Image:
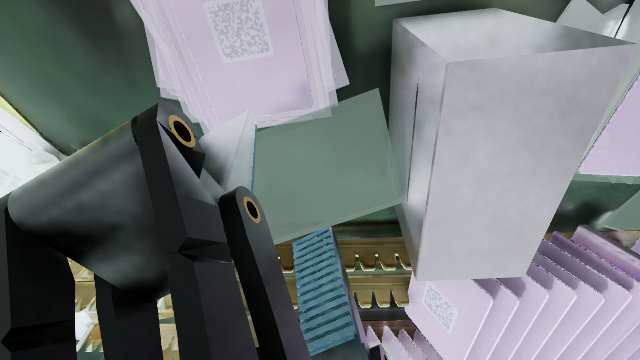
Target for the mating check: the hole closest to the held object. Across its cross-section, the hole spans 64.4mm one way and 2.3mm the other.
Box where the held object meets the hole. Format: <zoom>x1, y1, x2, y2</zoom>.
<zoom>170, 0, 440, 270</zoom>
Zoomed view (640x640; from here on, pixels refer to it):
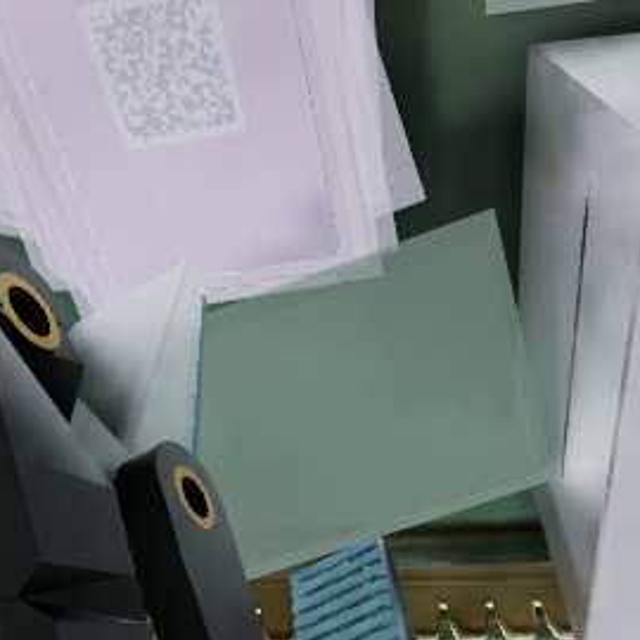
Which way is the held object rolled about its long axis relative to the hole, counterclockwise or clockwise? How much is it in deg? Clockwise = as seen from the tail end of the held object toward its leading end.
1° counterclockwise
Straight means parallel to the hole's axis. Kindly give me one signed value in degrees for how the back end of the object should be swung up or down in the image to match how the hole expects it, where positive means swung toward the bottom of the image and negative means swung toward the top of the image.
-15°
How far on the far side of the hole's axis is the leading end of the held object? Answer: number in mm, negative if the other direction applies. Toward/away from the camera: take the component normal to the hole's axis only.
5.4
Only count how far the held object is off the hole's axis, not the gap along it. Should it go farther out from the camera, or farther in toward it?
Farther in toward the camera, 5.4 mm.
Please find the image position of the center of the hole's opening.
[572, 357]
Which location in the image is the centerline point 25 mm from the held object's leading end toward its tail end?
[407, 402]
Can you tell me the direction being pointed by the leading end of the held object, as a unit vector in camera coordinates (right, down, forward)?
[0.94, -0.33, -0.09]
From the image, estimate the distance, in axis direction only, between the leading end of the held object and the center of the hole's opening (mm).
7.3
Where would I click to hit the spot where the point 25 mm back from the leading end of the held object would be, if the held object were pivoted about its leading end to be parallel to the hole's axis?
[400, 370]
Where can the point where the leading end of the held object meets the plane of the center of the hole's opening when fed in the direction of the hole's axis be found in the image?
[566, 357]
